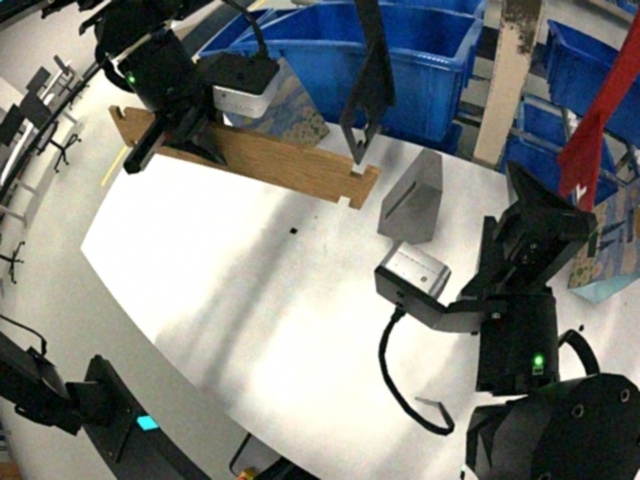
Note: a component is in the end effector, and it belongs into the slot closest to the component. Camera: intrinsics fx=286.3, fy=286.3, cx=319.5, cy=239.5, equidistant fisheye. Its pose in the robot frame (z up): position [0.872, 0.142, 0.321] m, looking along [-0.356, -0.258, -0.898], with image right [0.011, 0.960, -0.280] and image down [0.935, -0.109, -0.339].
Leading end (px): (369, 191)
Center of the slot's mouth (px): (399, 201)
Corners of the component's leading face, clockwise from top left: (381, 167), (380, 174), (359, 211), (360, 205)
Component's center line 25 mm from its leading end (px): (346, 183)
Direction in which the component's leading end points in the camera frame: [0.96, 0.29, 0.04]
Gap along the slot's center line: 33 mm
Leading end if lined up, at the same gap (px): (370, 190)
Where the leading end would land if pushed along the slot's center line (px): (398, 202)

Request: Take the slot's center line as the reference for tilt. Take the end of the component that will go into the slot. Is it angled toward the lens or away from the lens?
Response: Toward the lens

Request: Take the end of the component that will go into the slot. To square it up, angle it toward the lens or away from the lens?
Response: Away from the lens

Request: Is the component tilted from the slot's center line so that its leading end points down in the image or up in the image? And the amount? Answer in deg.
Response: 2 degrees up

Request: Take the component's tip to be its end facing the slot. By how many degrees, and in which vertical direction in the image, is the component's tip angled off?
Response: 2° up

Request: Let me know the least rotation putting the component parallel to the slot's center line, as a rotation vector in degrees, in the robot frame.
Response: [-3, 1, -1]

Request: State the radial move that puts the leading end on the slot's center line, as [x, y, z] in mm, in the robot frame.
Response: [0.0, 0.9, 1.6]

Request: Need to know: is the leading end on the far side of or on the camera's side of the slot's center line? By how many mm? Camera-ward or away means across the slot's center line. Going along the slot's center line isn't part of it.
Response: Can't tell exactly from this view: somewhere between 5 mm to the camera's side and 10 mm to the far side. I'd look again from closer, or from another side.
